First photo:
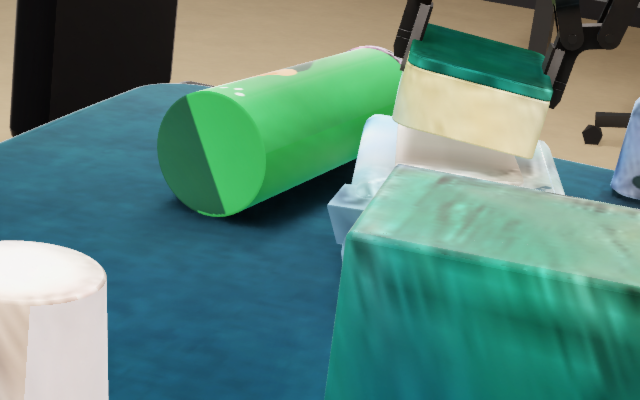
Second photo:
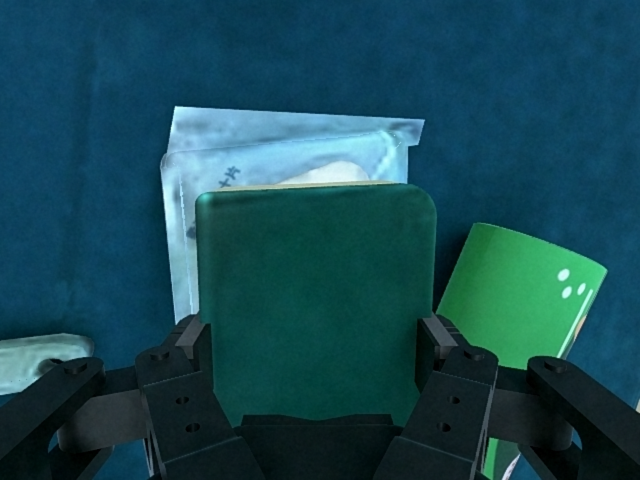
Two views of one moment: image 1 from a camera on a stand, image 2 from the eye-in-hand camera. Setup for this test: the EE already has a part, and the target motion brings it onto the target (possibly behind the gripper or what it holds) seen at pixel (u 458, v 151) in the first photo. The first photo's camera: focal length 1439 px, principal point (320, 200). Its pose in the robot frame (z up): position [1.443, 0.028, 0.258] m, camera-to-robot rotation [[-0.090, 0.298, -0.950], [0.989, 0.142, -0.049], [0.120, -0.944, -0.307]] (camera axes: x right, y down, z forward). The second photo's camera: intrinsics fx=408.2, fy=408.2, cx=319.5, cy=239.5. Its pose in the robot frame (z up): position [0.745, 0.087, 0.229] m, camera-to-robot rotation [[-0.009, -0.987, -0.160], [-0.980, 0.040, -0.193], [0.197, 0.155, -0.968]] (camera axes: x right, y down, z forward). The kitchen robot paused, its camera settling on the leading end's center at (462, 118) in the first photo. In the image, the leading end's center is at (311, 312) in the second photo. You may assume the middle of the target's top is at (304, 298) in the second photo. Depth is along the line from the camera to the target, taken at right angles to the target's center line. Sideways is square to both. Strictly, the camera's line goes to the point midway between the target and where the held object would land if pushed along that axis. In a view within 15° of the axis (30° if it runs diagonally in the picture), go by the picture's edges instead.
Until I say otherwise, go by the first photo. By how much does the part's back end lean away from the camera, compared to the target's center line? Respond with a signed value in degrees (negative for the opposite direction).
1
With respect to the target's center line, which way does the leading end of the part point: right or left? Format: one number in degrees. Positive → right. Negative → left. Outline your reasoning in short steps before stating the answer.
Leading end at (462, 118)
30 mm back along its center line: (478, 65)
If it were straight, that would be at (471, 64)
The difference has a component of 7.2 px right
At about 1.89 px/mm, that's 7.2 / 1.89 = 3.8 mm
Its back end leans asin(3.8 / 30) = 7° that way, so its leading end points left
So: -7
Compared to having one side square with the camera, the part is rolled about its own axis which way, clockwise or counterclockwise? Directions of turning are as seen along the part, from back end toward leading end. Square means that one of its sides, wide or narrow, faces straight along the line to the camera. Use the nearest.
counterclockwise
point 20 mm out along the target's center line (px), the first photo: (463, 115)
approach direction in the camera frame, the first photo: [-0.12, 0.94, 0.31]
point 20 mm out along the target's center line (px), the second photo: (311, 313)
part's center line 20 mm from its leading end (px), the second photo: (314, 331)
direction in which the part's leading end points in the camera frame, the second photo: [-0.07, -0.17, 0.98]
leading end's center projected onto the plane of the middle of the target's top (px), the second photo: (304, 299)
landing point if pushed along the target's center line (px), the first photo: (457, 151)
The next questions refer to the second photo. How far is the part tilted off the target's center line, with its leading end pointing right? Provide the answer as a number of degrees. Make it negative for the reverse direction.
7
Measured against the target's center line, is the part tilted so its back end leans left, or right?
left
